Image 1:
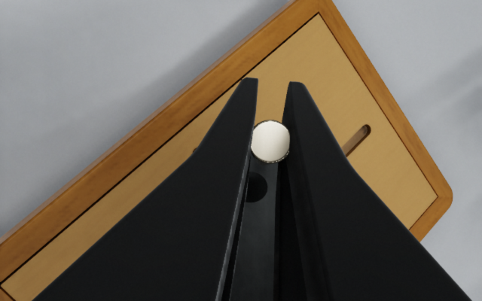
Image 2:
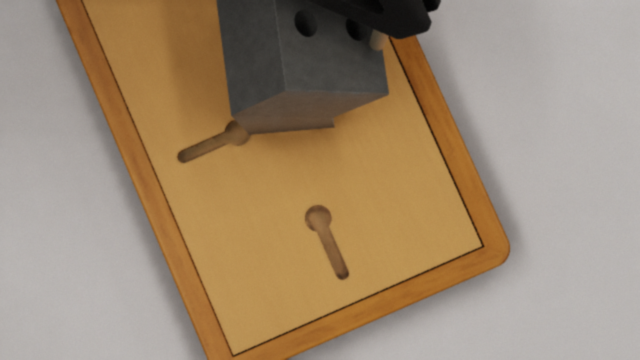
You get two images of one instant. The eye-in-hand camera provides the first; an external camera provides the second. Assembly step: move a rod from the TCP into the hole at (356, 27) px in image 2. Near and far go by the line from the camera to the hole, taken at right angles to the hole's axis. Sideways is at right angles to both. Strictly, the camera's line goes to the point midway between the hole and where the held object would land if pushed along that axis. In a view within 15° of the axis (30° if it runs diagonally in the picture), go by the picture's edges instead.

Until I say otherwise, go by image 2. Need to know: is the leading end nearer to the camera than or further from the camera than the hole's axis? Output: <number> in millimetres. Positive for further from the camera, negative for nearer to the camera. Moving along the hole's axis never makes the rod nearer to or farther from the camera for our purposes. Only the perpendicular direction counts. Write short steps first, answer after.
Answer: Image 2: leading end at (376, 44), hole at (356, 27)
Image 1: leading end at (263, 155), hole at (250, 186)
Let g be the gap along the axis, d the offset away from image 2's camera, and s the offset downward in image 2
s ≈ 7.9 mm
In image 2 it looks 3.6 mm out along the axis: 0.69 g + 0.72 d - 0.01 s = 3.6
In image 1 it looks 3.1 mm across the axis (right is positive): -0.82 d + 0.57 s = 3.1
Solving: g = 3.5 mm, d = 1.7 mm
So: 1.7

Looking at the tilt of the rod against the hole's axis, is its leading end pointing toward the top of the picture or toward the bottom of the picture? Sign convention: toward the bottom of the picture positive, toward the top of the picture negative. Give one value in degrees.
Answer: 24

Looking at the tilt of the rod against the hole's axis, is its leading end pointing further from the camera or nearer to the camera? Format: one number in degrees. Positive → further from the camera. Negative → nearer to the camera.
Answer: 18

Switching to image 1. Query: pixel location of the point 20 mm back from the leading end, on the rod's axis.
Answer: (266, 149)

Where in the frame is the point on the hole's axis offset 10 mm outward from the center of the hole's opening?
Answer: (250, 166)

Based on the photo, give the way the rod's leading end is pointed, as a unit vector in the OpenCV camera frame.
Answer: [0.02, 0.07, 1.00]

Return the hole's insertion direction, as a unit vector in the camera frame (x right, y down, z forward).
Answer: [0.00, 0.55, 0.83]

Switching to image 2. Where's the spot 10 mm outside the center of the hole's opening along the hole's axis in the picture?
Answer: (375, 18)

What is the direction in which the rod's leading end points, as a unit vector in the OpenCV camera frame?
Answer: [-0.16, 0.43, 0.89]

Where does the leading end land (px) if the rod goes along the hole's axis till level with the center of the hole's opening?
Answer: (369, 47)

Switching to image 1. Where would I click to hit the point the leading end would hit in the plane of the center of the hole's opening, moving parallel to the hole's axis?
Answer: (262, 162)

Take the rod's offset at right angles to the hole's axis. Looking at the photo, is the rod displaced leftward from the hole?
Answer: No

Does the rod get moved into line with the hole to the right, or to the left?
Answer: left
